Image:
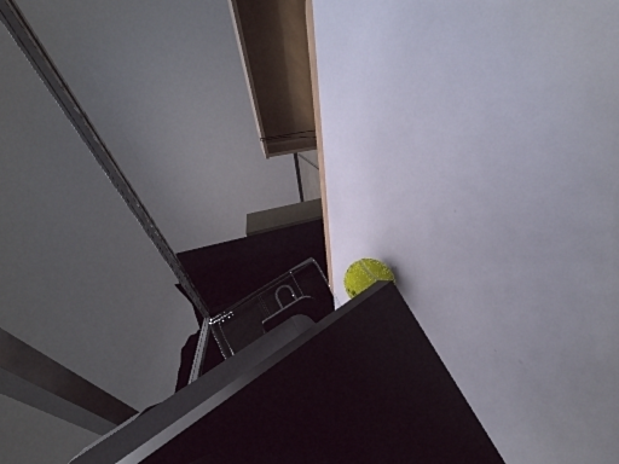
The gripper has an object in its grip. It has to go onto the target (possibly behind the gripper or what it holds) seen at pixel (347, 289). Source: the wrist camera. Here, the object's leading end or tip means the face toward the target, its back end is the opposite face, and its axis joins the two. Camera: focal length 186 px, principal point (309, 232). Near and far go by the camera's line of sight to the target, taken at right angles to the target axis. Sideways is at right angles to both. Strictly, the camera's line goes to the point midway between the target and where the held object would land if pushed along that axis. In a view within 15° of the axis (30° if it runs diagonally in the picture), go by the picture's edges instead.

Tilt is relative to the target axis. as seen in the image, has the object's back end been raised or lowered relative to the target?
it's been lowered.
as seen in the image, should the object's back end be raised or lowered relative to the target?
it should be raised.
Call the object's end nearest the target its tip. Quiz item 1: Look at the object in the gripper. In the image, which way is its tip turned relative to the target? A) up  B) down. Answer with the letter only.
A
